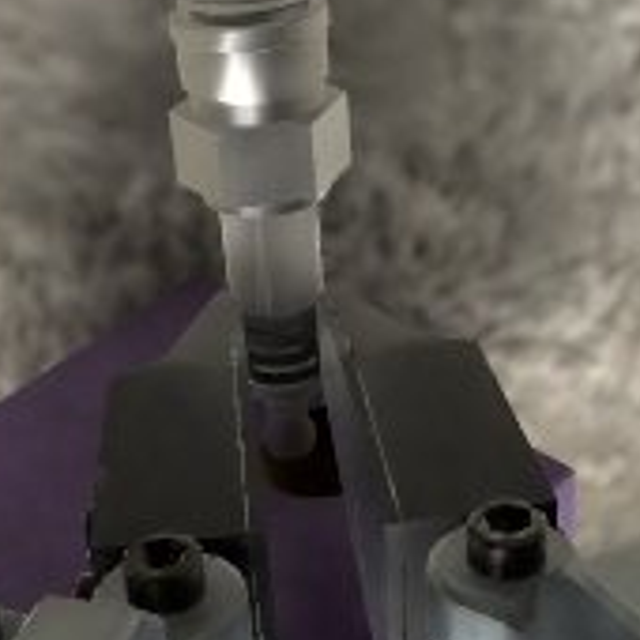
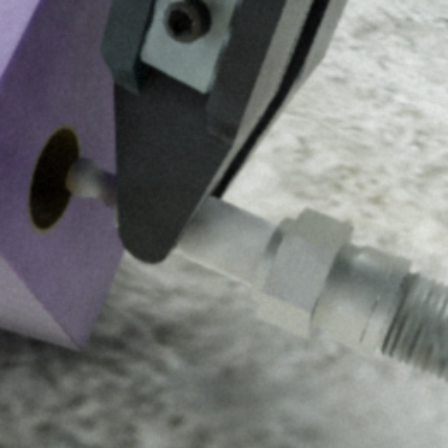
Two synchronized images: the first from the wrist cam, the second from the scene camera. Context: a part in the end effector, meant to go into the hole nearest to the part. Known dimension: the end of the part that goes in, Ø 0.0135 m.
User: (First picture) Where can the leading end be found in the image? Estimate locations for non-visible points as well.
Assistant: [290, 445]
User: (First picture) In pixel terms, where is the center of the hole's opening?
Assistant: [324, 450]
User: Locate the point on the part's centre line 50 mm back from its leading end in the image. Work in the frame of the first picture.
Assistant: [251, 46]
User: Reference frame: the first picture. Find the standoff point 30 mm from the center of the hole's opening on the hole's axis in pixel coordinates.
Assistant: [284, 246]
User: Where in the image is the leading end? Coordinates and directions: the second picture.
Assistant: [75, 173]
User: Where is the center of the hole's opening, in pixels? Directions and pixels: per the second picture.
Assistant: [55, 179]
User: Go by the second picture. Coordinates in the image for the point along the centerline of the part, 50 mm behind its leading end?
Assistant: [367, 299]
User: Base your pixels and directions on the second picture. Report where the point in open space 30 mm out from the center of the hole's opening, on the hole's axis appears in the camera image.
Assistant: [240, 230]
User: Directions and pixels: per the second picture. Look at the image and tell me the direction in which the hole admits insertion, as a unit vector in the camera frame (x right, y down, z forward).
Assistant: [-0.96, -0.26, 0.11]
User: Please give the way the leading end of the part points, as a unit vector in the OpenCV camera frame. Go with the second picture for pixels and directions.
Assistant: [-0.91, -0.39, 0.14]
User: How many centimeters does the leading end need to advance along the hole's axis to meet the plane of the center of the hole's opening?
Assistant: 0.14 cm
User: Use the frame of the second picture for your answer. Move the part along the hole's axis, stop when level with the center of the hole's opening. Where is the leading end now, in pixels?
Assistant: [67, 171]
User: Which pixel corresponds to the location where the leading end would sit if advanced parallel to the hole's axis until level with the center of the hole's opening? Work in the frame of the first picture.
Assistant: [292, 453]
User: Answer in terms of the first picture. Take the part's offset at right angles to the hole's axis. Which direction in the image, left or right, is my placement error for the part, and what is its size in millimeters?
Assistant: Left, 4.0 mm
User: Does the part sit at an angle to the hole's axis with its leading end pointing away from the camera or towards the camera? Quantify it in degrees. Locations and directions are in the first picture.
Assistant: Towards, 5.4 deg
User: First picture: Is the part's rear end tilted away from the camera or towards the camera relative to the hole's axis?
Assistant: Away
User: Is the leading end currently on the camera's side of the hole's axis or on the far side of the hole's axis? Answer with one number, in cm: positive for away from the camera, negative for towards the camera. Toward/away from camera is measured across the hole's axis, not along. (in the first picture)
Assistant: 0.05
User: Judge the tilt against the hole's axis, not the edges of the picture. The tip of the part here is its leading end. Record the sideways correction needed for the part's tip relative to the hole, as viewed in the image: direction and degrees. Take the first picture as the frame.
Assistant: Right, 5.8°
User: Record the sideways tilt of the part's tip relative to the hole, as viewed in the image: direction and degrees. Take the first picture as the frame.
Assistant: Left, 5.8°
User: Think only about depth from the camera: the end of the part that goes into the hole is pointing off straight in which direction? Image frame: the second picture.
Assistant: Away from the camera
